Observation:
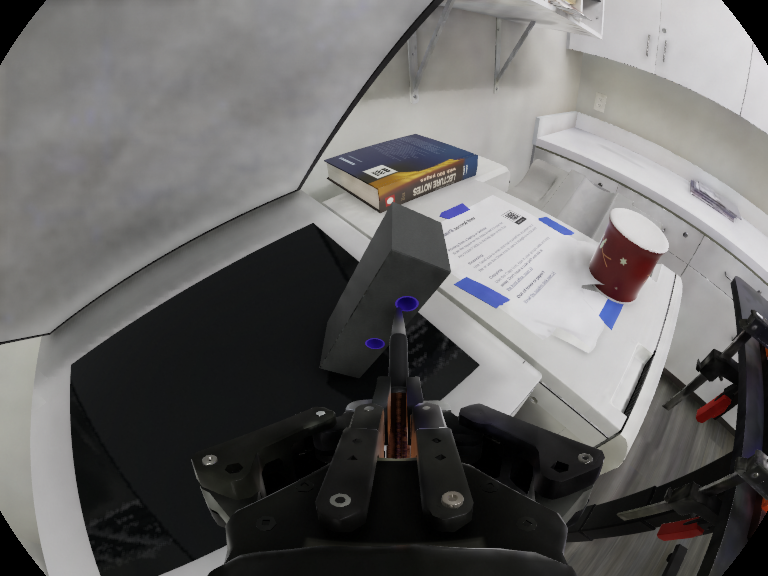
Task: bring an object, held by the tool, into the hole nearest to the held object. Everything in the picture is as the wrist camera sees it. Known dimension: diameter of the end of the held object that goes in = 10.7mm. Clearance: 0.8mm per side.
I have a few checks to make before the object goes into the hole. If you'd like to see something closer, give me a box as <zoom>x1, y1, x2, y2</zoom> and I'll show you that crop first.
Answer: <zoom>350, 260, 450, 360</zoom>
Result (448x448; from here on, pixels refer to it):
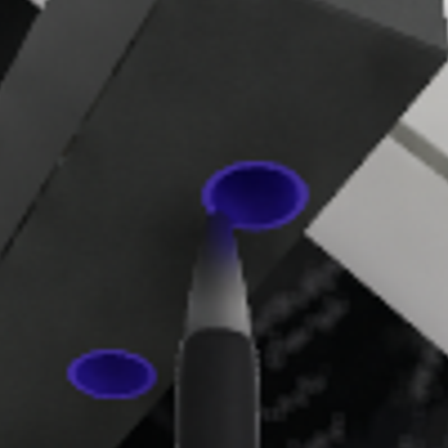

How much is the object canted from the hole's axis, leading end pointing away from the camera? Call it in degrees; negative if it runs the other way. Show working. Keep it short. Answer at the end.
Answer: If it were straight, the object would be seen about 50° from end-on
It's seen about 60° from end-on
Its tail end leans 60 - 50 = 10° farther from the camera, so its leading end points closer to the camera
Final answer: -10
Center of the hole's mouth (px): (255, 196)
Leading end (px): (217, 218)
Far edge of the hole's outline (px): (255, 225)
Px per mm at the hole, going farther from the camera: 4.8
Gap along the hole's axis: 2.3 mm
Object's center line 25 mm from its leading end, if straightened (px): (217, 368)
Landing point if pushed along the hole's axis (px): (217, 205)
